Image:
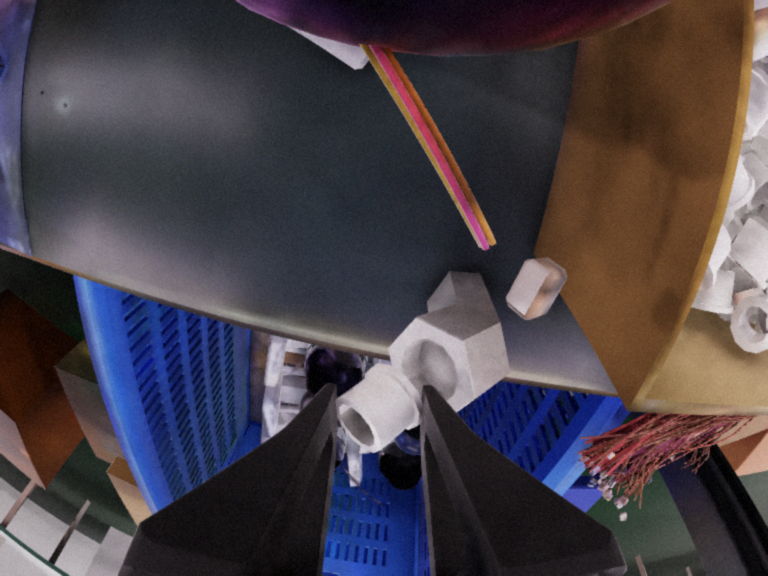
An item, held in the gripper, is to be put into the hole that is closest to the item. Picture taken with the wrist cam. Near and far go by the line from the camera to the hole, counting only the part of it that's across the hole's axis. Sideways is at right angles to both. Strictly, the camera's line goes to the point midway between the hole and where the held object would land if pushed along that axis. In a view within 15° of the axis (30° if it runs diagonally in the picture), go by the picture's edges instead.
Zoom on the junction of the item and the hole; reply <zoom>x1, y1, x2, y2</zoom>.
<zoom>320, 290, 490, 460</zoom>
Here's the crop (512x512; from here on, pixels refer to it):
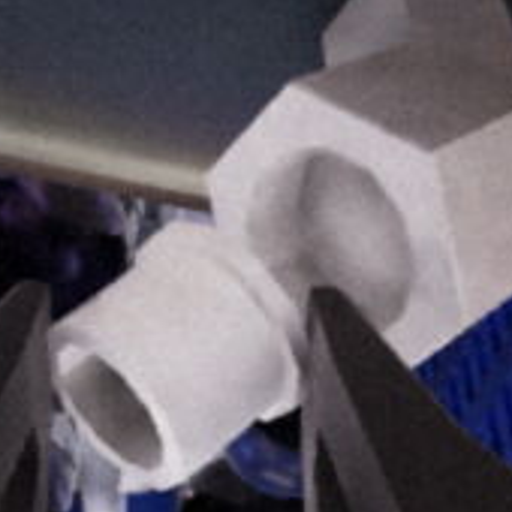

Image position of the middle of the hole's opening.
x=325, y=247

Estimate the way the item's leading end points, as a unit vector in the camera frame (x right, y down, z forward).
[0.70, -0.38, 0.61]

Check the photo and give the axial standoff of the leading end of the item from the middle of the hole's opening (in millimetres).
18 mm

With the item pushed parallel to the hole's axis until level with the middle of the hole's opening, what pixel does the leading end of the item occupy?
x=332, y=262

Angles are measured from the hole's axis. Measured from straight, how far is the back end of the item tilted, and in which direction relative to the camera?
11°, away from the camera

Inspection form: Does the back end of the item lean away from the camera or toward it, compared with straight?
The back end leans 11° away from the camera.

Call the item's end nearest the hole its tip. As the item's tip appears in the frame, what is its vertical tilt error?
Tip tilted up

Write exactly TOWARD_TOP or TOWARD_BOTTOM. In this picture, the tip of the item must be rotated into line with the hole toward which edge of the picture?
TOWARD_BOTTOM

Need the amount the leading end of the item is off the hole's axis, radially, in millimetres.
2 mm

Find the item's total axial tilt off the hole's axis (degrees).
15°
